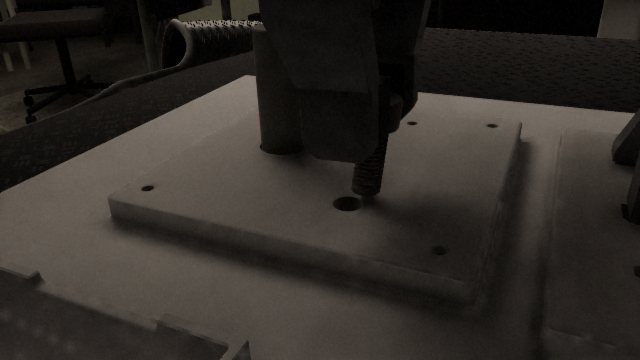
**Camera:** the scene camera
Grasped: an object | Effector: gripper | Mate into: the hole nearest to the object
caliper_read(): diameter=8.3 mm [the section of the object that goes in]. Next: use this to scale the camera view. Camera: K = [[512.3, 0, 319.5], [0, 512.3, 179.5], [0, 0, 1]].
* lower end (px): (365, 189)
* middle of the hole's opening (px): (347, 203)
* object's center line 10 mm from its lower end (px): (370, 158)
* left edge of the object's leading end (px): (351, 188)
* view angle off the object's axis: 60°
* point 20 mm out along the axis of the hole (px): (347, 138)
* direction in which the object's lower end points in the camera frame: [-0.08, 0.87, 0.49]
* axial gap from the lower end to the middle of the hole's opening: 3.0 mm
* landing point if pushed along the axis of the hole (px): (365, 198)
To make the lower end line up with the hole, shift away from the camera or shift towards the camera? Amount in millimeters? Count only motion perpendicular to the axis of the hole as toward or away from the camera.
towards, 2.8 mm
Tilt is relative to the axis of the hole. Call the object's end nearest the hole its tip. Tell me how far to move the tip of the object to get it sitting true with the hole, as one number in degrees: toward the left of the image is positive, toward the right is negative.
-6°
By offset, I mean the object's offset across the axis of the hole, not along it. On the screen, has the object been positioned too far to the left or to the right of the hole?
It has been positioned too far to the right.
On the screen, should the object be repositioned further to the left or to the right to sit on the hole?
It should be repositioned further to the left.
